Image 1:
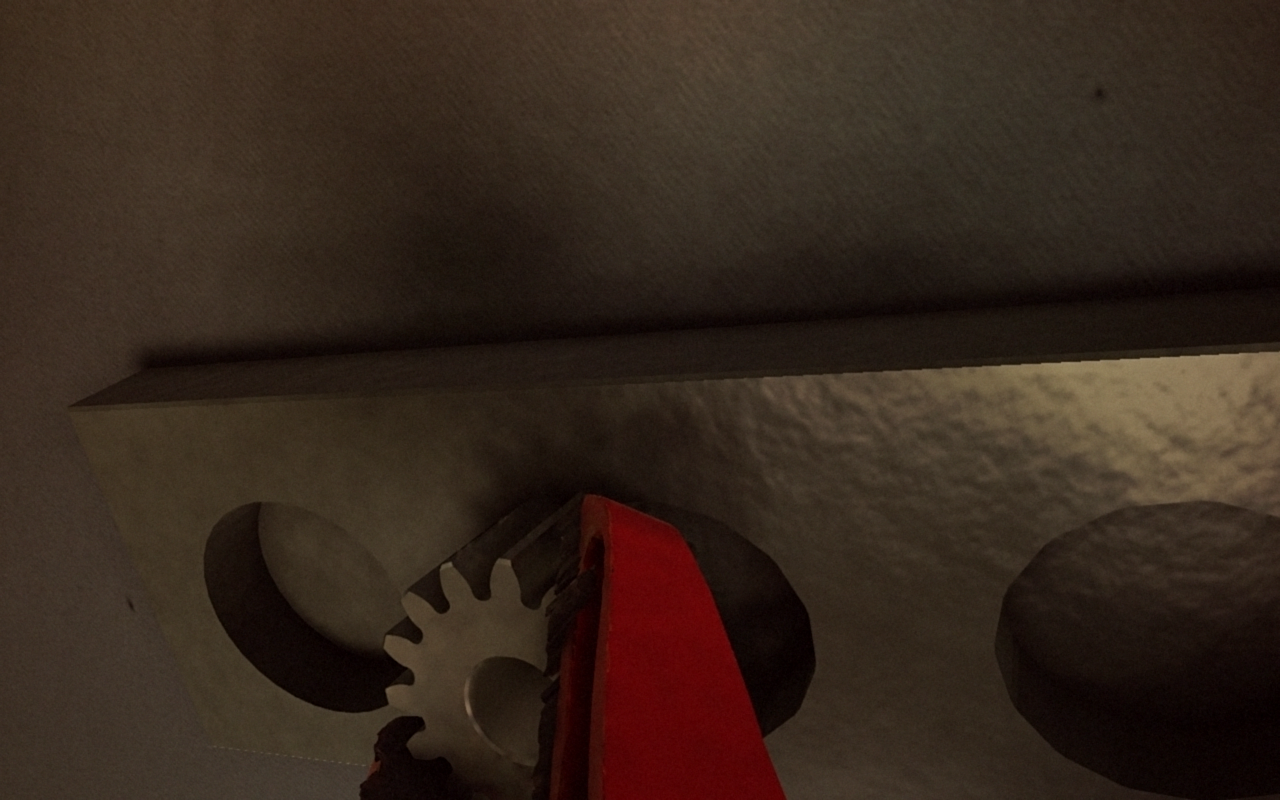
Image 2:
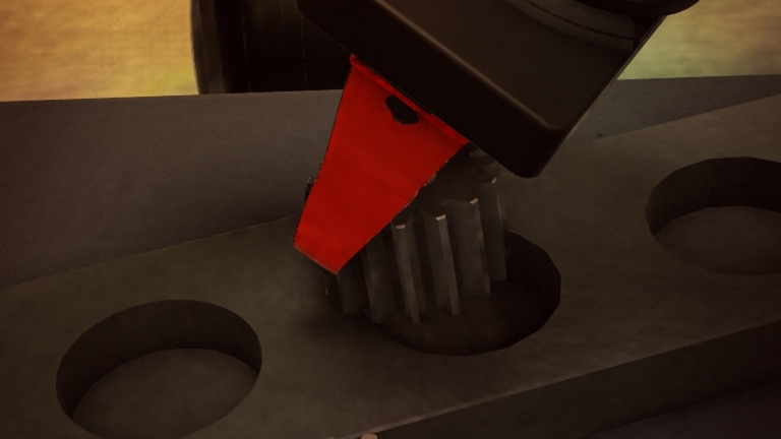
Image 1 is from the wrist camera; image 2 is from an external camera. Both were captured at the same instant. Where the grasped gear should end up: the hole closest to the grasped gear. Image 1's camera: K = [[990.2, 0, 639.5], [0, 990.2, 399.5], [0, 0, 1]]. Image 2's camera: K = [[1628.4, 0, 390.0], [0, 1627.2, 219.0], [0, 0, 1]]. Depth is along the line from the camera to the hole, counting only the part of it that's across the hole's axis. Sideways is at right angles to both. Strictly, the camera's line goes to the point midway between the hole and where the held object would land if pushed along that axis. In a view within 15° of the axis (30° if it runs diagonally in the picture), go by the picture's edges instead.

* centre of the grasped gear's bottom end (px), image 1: [601, 618]
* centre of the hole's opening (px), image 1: [667, 631]
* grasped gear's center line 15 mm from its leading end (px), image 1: [554, 670]
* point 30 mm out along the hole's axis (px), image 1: [592, 773]
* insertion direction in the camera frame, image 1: [0.34, -0.40, 0.85]
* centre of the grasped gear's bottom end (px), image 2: [417, 270]
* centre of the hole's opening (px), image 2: [461, 287]
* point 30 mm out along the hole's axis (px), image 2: [453, 181]
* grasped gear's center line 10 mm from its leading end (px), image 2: [411, 233]
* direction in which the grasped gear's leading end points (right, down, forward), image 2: [0.15, 0.84, 0.52]
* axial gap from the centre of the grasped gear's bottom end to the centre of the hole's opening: 4.1 mm
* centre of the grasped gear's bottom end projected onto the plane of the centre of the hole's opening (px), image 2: [419, 284]
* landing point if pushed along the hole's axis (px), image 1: [611, 602]
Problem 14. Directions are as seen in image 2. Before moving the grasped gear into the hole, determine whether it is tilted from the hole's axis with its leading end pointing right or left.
right
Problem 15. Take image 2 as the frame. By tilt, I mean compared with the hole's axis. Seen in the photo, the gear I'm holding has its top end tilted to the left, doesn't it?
Yes
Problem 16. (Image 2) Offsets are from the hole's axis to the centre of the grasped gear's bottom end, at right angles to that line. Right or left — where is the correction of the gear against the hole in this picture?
Right
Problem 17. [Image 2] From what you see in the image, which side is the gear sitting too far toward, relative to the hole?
The left
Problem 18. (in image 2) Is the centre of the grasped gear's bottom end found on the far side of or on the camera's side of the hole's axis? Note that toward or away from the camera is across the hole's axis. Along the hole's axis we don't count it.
far side
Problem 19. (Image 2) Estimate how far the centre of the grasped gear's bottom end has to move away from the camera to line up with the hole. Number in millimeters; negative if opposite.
-2.4
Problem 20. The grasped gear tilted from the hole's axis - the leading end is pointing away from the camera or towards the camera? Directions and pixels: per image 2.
towards
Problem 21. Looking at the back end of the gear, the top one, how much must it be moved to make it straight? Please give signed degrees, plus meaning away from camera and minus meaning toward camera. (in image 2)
-6°
